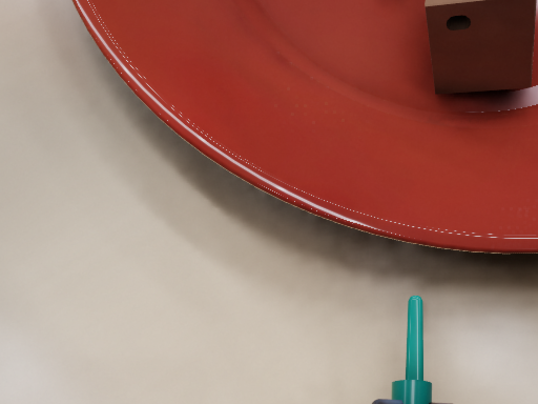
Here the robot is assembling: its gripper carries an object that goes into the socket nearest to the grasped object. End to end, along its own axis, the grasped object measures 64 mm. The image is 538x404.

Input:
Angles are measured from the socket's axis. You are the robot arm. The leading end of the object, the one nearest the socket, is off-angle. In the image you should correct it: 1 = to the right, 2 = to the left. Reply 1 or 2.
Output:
1
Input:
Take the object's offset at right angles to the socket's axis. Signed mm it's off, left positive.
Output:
3.7 mm
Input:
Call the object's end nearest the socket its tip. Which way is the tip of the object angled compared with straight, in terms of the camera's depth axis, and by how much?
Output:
Toward the camera, 7°
